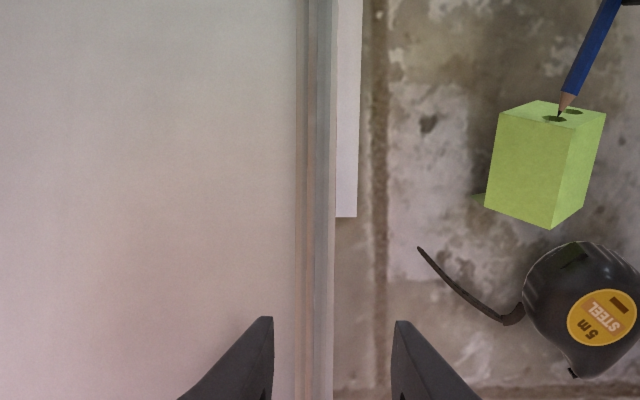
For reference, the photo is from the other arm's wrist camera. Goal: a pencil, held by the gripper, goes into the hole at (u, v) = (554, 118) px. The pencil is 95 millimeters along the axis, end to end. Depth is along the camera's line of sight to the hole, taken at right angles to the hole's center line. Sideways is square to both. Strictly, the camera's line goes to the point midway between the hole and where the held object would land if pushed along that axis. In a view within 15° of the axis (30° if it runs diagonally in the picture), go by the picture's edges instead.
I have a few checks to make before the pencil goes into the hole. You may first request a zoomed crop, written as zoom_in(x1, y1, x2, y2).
zoom_in(500, 50, 610, 160)
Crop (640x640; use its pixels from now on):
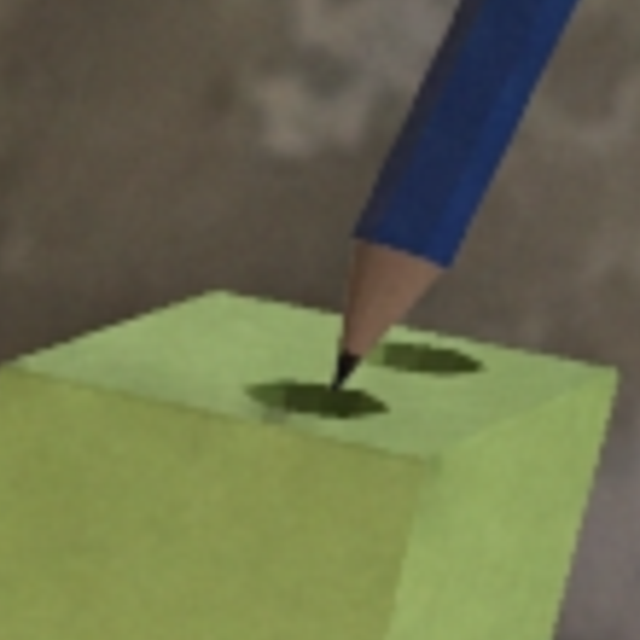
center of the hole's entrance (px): (315, 399)
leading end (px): (334, 391)
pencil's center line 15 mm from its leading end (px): (423, 201)
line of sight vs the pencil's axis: 90°
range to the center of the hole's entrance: 26.5 cm
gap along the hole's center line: 2.6 mm
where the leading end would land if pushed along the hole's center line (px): (326, 424)
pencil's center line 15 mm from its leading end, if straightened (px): (376, 195)
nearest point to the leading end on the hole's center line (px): (322, 367)
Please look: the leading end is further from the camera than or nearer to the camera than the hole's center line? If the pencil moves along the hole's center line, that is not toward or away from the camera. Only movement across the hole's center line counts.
nearer
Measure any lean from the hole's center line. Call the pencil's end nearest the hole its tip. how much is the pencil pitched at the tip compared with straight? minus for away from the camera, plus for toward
+14°
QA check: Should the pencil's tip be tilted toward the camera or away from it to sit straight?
The tip should be tilted 14° away from the camera.
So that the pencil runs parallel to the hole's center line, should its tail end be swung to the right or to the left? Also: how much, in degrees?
13° left
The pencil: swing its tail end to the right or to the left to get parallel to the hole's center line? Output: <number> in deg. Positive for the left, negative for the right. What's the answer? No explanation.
13
